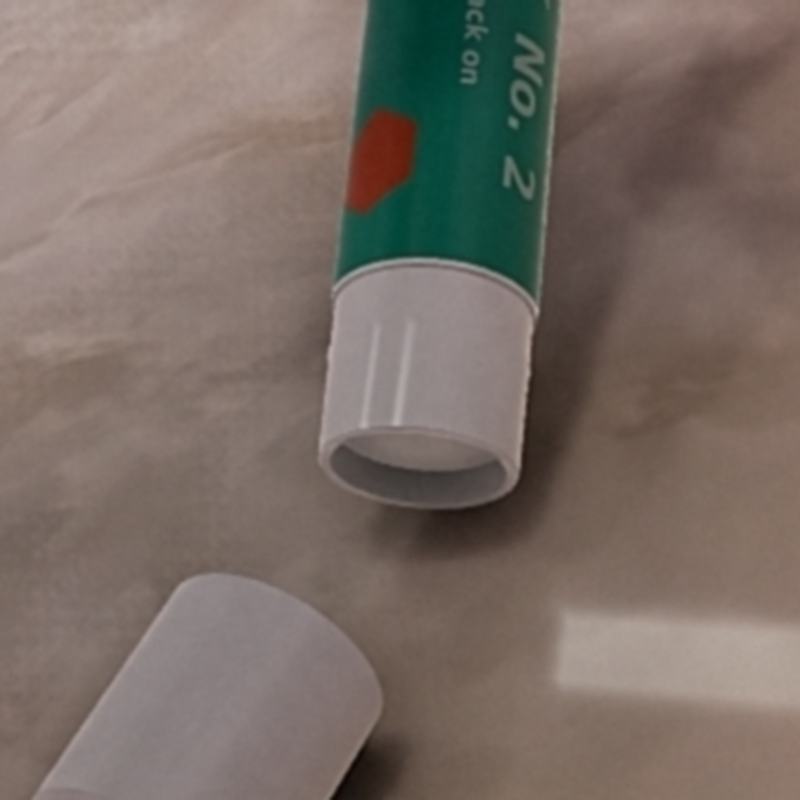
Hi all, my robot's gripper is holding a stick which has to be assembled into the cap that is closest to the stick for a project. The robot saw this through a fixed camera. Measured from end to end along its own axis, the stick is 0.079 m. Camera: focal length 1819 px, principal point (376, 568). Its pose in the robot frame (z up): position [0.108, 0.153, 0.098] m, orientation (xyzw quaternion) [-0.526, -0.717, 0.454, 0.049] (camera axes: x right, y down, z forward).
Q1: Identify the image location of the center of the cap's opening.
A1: (274, 657)

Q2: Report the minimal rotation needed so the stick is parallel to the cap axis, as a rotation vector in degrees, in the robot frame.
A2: [0, -25, -9]

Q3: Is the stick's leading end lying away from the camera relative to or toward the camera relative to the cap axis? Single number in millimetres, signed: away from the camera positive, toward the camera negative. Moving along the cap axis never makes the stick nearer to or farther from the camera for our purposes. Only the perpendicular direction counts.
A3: 0

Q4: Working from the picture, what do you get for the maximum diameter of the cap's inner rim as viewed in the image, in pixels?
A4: 225

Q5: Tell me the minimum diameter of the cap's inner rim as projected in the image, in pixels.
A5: 110

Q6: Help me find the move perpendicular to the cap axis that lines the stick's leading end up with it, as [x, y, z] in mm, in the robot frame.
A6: [0.0, -0.9, 1.6]

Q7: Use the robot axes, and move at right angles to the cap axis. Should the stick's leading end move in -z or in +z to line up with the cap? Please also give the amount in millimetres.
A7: 2 mm +z

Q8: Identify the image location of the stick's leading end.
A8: (417, 471)

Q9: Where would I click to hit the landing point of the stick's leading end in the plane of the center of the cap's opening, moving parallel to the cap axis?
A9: (291, 671)

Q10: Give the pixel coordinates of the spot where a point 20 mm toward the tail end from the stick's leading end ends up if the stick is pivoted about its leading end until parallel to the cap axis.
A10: (508, 327)

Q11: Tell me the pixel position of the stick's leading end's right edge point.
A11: (514, 489)

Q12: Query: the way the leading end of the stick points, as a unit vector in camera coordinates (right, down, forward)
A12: [-0.10, 0.94, -0.34]

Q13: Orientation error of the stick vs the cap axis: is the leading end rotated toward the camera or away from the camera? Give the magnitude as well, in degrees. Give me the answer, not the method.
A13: 11° away

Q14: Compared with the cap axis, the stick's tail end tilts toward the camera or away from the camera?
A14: Toward

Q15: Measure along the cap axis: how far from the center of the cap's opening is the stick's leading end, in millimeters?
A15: 24 mm

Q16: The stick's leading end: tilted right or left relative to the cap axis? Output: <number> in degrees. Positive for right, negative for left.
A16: 24

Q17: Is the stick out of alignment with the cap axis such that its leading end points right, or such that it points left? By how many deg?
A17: 24° right
